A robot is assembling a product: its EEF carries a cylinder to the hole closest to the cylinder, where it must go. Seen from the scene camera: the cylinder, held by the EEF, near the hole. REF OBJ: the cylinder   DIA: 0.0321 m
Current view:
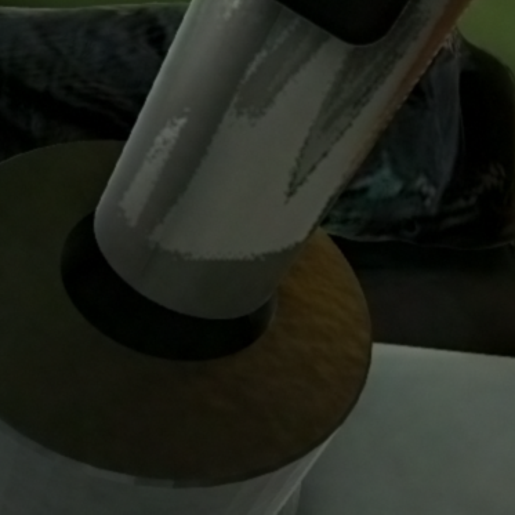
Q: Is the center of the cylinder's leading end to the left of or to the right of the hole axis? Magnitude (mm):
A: Right, 1 mm
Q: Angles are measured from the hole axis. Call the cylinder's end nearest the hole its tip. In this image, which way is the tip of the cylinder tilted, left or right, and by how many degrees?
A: Left, 6 degrees
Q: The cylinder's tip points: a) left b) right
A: a
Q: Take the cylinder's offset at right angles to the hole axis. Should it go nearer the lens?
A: Yes
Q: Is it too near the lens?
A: No
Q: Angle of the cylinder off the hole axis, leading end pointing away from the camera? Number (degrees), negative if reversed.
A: -4
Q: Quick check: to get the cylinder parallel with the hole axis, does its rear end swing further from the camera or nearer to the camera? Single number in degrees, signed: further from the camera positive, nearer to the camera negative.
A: -4
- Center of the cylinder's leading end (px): [189, 246]
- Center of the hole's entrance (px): [176, 270]
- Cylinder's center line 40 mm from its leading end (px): [303, 45]
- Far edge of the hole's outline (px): [201, 208]
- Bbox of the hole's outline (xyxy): [60, 198, 277, 360]
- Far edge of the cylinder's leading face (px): [208, 197]
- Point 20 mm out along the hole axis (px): [212, 179]
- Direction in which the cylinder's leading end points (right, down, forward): [-0.50, 0.75, 0.44]
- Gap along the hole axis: 4 mm
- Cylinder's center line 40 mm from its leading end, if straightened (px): [272, 37]
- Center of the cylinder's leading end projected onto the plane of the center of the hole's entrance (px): [183, 262]
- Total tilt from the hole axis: 7°
